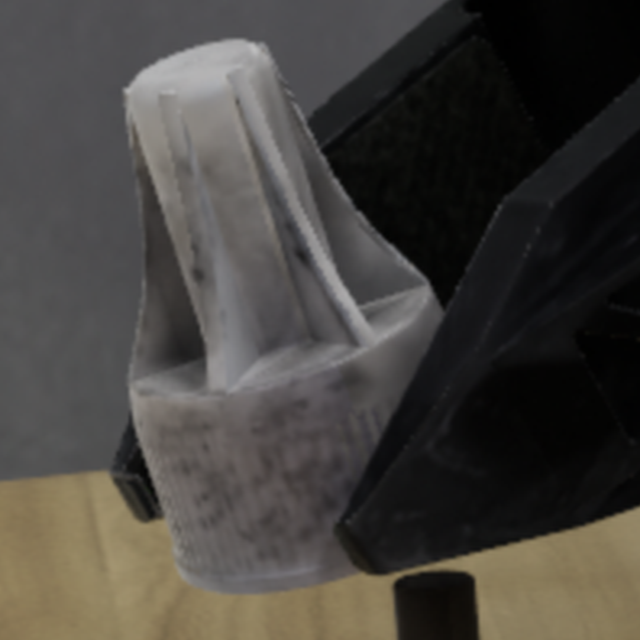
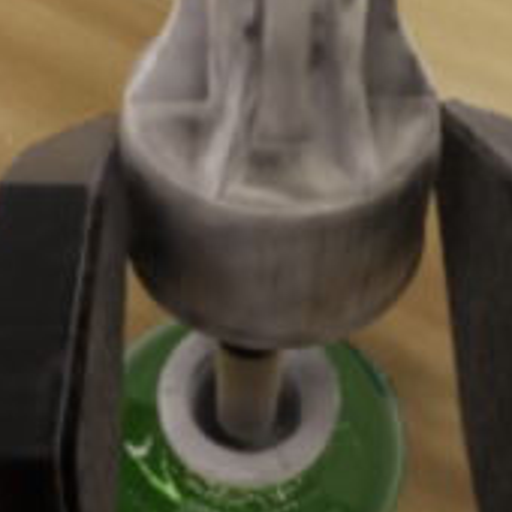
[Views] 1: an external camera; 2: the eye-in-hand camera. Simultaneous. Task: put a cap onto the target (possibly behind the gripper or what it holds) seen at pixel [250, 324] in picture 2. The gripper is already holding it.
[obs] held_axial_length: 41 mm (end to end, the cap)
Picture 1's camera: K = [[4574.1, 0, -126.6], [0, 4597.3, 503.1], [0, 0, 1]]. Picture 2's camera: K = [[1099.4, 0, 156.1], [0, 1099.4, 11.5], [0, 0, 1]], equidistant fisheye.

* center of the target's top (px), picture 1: (433, 579)
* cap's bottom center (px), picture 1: (338, 519)
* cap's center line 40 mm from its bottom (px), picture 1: (195, 73)
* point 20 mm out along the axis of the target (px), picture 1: (412, 345)
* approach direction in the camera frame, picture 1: [0.11, 0.97, 0.21]
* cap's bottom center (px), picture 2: (274, 225)
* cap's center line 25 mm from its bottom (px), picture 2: (286, 20)
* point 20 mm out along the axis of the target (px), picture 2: (255, 237)
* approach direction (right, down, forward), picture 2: [0.06, 0.59, 0.80]
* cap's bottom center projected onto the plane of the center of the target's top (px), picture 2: (272, 252)
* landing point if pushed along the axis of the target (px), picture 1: (344, 594)
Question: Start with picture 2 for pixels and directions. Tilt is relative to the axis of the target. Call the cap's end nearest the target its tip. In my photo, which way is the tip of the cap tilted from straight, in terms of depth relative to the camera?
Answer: Toward the camera
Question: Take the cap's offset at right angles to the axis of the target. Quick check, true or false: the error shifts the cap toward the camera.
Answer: False
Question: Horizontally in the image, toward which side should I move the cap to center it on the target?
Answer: The left.
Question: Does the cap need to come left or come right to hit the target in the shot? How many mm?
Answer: Left, 2 mm
